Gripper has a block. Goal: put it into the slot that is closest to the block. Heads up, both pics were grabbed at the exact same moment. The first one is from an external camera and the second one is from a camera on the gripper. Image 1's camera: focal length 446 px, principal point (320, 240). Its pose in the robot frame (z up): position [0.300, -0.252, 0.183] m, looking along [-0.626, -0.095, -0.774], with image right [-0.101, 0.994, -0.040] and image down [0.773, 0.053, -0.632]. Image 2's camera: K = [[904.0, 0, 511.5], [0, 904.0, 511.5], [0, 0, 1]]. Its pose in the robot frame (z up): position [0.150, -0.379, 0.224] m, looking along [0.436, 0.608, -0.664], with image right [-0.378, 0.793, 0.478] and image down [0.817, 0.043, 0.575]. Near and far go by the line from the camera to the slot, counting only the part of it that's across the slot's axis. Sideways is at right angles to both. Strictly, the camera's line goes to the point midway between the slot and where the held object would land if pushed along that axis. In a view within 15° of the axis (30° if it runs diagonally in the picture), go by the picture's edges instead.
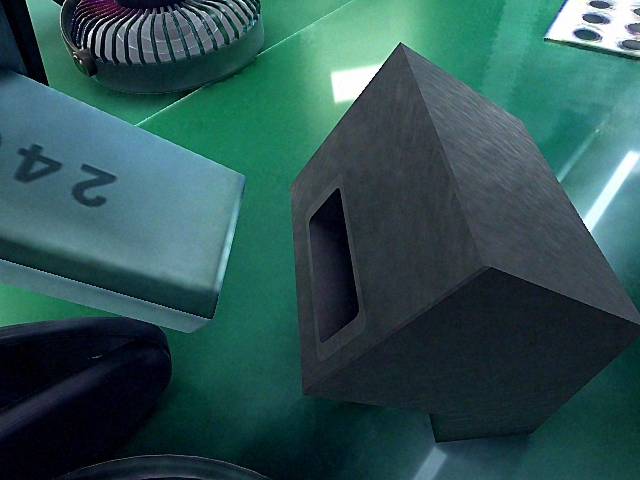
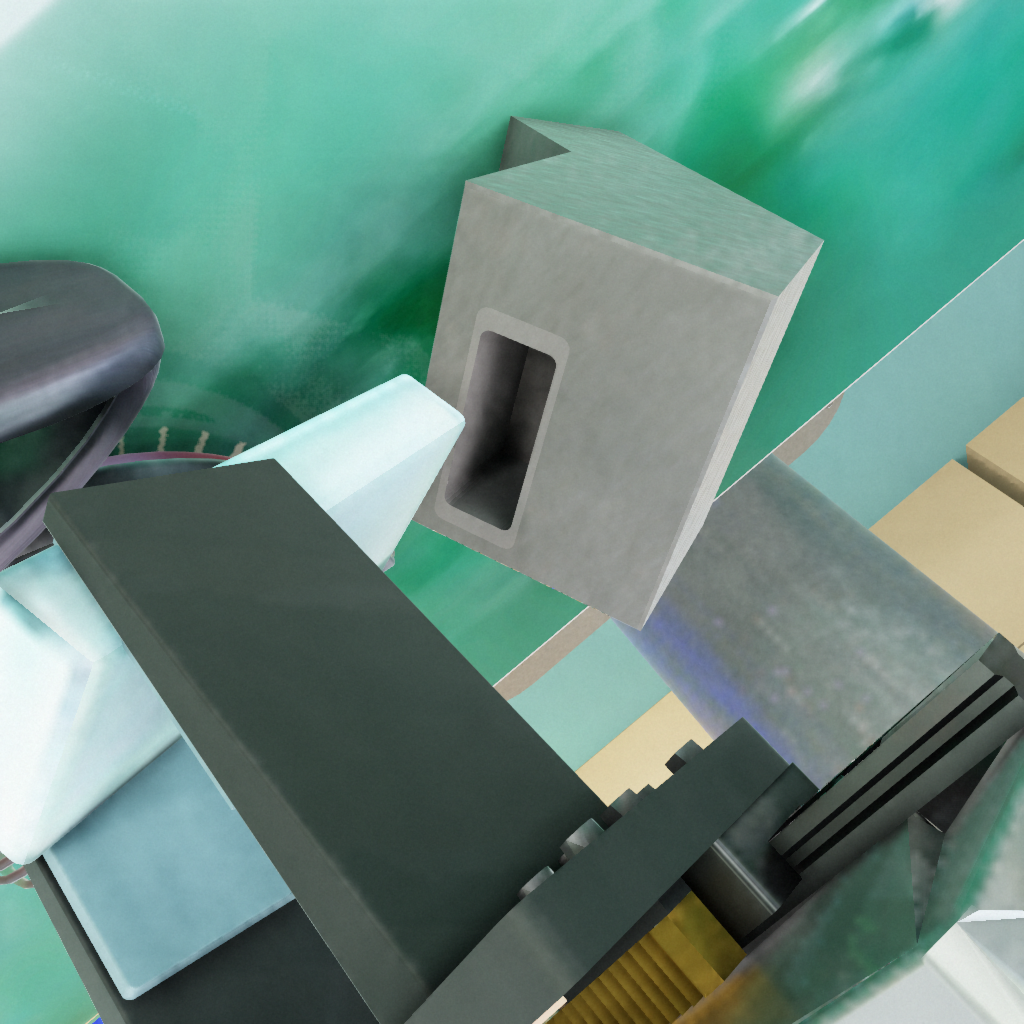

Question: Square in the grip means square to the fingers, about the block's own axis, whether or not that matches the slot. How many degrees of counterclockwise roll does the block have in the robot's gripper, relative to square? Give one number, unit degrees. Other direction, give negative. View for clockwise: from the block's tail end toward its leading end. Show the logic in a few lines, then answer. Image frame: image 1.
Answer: Across its leading end, its midline runs from (203, 329) to (238, 187)
Square in the fingers, that would run from (204, 329) to (238, 188)
So it's rolled about 1° clockwise
So: -1

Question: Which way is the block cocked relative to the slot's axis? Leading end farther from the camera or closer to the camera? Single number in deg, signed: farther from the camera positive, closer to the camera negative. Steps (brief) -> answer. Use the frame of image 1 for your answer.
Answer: If it were straight, the block would be seen about 74° from end-on
It's seen about 75° from end-on
Its tail end leans 75 - 74 = 1° farther from the camera, so its leading end points closer to the camera
So: -1

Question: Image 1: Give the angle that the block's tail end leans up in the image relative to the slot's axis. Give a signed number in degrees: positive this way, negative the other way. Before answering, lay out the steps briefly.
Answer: Leading end at (222, 252)
30 mm back along its center line: (105, 209)
If it were straight, that would be at (102, 217)
The difference has a component of 8.0 px up in the image
At about 4.26 px/mm, that's 8.0 / 4.26 = 1.9 mm
Its tail end leans asin(1.9 / 30) = 4° that way, so its leading end points down in the image
So: +4

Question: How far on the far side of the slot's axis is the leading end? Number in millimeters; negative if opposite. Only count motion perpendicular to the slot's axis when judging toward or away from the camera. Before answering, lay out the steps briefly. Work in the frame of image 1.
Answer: Image 1: leading end at (222, 252), slot at (330, 259)
Image 2: leading end at (393, 476), slot at (496, 435)
Let g be the gap along the axis, d the offset away from image 1's camera, and s the offset downward in image 1
s ≈ 6.6 mm
In image 1 it looks 27.9 mm out along the axis: 0.87 g + 0.49 d - 0.01 s = 27.9
In image 2 it looks -6.5 mm across the axis (down is positive): -0.99 d - 0.16 s = -6.5
Solving: g = 29.0 mm, d = 5.5 mm
So: +5.5

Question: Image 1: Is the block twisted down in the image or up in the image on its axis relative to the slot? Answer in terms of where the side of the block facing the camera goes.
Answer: down

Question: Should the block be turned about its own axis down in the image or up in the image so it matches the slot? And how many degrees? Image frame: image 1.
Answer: up, 14 degrees
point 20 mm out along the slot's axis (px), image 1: (267, 240)
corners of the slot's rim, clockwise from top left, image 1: (339, 185), (360, 314), (320, 345), (308, 220)
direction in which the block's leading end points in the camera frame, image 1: [0.83, 0.35, 0.43]
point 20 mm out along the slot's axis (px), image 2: (453, 470)
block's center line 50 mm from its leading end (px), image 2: (228, 587)
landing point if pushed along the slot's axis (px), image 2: (462, 426)
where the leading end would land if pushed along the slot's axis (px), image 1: (315, 279)

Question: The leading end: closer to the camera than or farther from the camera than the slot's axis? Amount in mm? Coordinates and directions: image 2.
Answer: farther, 5.8 mm
